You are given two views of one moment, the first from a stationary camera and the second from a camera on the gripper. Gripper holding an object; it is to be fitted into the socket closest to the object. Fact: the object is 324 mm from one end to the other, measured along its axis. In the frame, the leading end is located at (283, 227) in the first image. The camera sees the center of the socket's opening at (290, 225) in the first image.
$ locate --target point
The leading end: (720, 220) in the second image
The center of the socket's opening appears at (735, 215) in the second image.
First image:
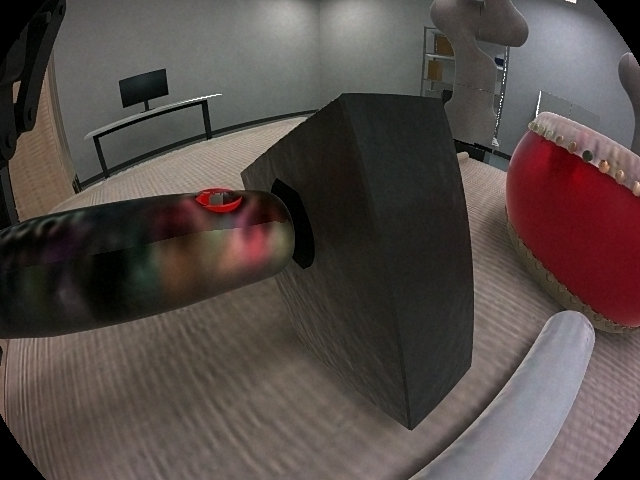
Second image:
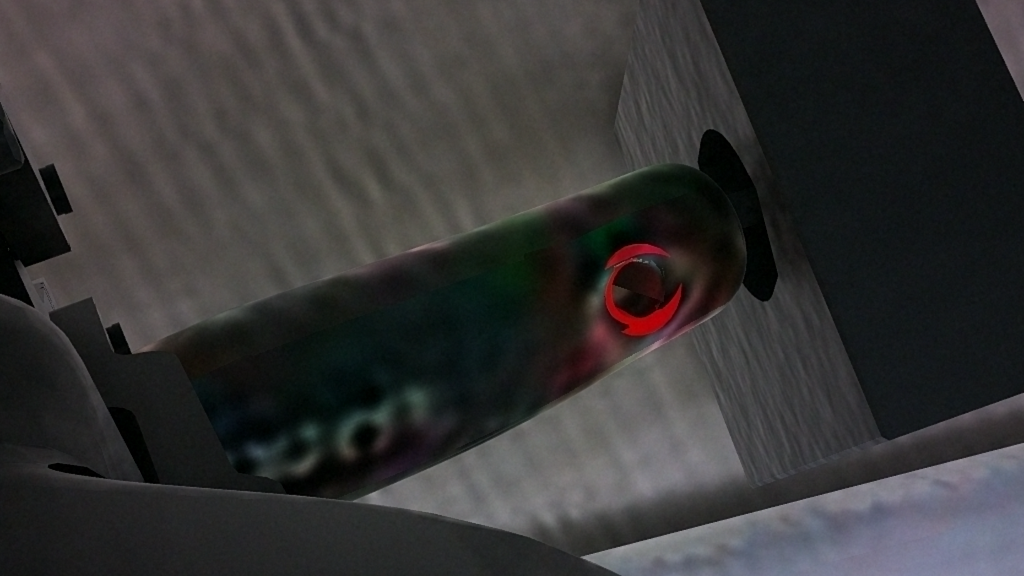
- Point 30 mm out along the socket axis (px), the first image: (200, 259)
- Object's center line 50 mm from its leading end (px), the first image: (120, 268)
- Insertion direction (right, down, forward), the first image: [0.82, -0.35, 0.45]
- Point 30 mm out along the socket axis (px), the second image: (553, 276)
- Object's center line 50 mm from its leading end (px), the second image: (430, 354)
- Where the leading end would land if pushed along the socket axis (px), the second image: (735, 215)
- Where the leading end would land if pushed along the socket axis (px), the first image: (290, 224)
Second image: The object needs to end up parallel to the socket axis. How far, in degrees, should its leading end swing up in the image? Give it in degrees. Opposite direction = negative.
-6
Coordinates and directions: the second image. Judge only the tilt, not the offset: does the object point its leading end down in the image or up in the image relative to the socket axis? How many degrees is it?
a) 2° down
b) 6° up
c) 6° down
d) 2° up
b
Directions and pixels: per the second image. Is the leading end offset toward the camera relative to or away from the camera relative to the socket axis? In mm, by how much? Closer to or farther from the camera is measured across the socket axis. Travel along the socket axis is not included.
Toward, 0.1 mm
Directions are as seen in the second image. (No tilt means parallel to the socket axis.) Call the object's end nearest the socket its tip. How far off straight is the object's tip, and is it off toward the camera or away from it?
9°, away from the camera
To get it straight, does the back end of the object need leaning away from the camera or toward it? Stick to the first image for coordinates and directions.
Away from the camera
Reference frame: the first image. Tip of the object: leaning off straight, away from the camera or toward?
Away
